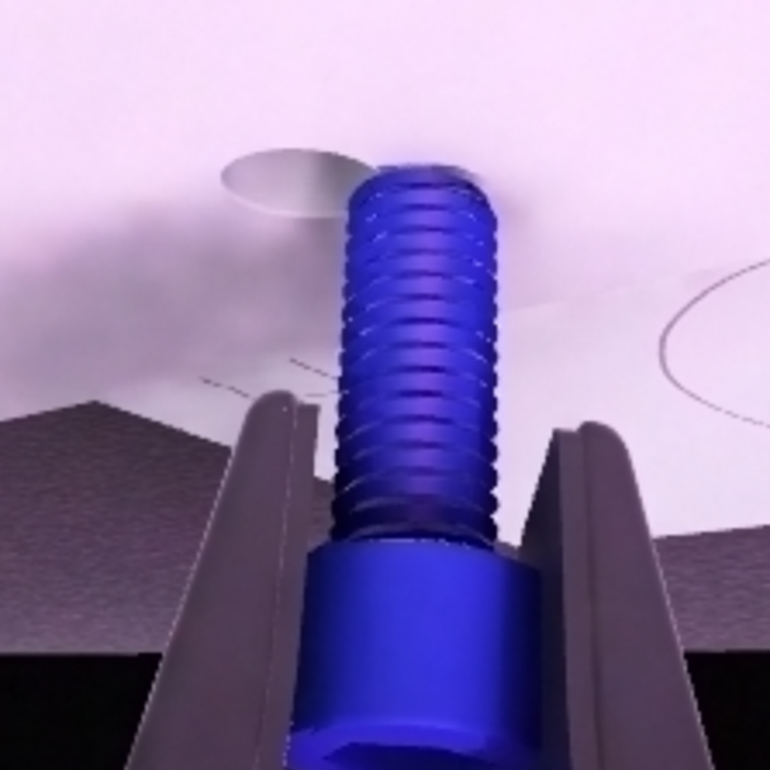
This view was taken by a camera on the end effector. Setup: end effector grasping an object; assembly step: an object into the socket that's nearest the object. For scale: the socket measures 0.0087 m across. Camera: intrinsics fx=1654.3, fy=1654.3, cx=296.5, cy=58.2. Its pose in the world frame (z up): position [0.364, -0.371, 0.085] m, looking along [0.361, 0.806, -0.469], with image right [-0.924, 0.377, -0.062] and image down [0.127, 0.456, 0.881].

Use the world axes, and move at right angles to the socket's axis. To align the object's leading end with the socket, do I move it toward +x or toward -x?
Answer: +x

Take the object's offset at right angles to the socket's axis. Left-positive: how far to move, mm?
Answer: 6.4 mm

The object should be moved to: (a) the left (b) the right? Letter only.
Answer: a

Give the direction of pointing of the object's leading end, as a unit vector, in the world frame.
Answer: [0.05, 0.13, -0.99]

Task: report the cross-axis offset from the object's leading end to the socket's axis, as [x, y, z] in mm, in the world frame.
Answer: [6.2, -1.7, 0.0]

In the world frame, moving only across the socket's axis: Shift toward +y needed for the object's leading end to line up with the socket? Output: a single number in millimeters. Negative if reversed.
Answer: -1.7

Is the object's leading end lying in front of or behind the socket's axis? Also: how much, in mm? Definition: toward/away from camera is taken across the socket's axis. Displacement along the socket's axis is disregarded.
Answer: 0.7 mm in front

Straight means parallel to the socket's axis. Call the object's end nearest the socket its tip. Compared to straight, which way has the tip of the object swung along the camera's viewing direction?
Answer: Away from the camera

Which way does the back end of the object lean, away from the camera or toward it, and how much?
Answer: Toward the camera, 7.9 degrees.

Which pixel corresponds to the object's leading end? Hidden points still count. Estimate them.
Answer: x=422, y=209

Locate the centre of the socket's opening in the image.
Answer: x=303, y=186

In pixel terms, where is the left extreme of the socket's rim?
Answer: x=221, y=182

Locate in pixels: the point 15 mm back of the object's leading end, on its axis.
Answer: x=415, y=480

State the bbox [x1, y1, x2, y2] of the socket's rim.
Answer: [223, 151, 385, 217]

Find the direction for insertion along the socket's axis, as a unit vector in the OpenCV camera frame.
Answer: [0.06, -0.88, 0.47]

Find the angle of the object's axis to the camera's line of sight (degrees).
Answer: 59.1

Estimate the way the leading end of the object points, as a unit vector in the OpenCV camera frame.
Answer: [0.07, -0.81, 0.59]

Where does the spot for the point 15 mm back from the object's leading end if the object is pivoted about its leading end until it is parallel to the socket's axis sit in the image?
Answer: x=414, y=493

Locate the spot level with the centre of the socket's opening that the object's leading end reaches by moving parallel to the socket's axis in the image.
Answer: x=423, y=187
